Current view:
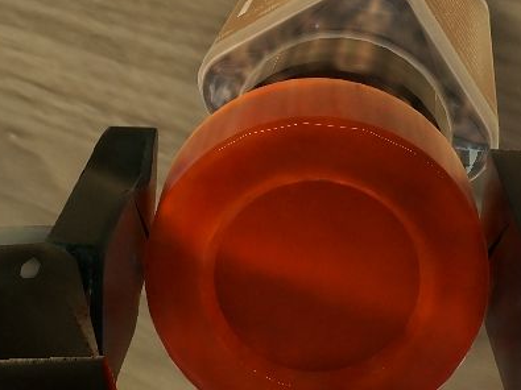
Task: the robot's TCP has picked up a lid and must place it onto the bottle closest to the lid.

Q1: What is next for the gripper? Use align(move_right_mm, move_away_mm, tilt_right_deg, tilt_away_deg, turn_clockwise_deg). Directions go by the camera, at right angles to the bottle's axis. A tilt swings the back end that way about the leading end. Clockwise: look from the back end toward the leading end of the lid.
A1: align(0.2, 1.8, -5, 6, 0)

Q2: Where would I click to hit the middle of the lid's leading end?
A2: (316, 230)

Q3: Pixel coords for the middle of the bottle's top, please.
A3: (332, 171)

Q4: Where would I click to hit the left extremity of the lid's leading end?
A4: (160, 196)

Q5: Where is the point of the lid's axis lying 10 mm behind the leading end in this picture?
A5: (316, 261)

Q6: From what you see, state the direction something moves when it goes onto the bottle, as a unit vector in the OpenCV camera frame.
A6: [0.15, -0.30, 0.94]

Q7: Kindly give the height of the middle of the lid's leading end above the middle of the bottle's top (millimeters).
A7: 22.8

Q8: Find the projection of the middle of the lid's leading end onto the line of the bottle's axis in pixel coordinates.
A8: (315, 241)

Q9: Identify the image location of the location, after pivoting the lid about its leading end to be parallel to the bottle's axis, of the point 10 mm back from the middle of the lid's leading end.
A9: (307, 267)

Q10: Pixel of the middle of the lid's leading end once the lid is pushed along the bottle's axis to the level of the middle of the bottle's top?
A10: (333, 161)
